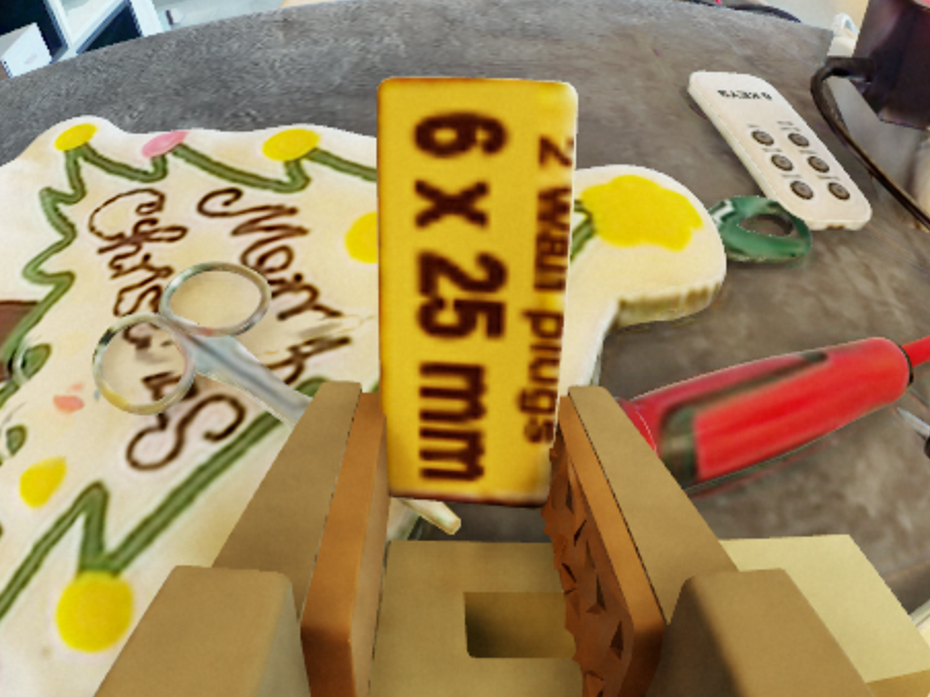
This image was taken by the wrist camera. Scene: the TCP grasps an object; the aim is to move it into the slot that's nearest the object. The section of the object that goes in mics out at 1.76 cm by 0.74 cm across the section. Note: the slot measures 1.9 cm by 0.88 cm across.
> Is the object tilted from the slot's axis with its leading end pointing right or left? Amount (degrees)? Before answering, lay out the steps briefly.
Leading end at (464, 489)
30 mm back along its center line: (477, 202)
If it were straight, that would be at (474, 203)
The difference has a component of 2.5 px right
At about 11.05 px/mm, that's 2.5 / 11.05 = 0.2 mm
Its back end leans asin(0.2 / 30) = 0° that way
So: 0°
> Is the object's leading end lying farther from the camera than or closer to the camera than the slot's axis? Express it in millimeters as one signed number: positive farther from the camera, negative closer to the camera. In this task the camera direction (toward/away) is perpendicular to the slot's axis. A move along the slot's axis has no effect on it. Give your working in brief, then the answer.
Leading end at (464, 489), slot at (565, 623)
Gap along the axis ≈ 4.9 mm
Pushed straight in, it lands at (462, 526)
Its miss has a component of 86.6 px farther from the camera
Scale that way ≈ 6.24 px/mm
Offset = 86.6 / 6.24 = 13.9 mm
So: 13.9
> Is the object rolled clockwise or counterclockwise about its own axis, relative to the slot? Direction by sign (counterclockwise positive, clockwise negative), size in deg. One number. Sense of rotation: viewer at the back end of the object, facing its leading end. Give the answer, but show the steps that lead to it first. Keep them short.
Across its leading end, its midline runs from (384, 482) to (545, 495)
Matched to the slot, that would run from (383, 486) to (545, 491)
So it's rolled about 5° clockwise
So: -5
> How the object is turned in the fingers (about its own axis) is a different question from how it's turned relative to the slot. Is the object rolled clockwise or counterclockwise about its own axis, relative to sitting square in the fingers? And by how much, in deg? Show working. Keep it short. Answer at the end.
Across its leading end, its midline runs from (384, 482) to (545, 495)
Square in the fingers, that would run from (383, 487) to (544, 490)
So it's rolled about 7° clockwise
So: 7° clockwise
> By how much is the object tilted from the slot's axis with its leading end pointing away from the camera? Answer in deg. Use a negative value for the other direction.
-1
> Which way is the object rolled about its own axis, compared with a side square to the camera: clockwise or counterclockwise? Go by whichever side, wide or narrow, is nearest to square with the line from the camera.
Clockwise
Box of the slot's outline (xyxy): [463, 590, 672, 658]
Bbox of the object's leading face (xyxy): [377, 466, 547, 514]
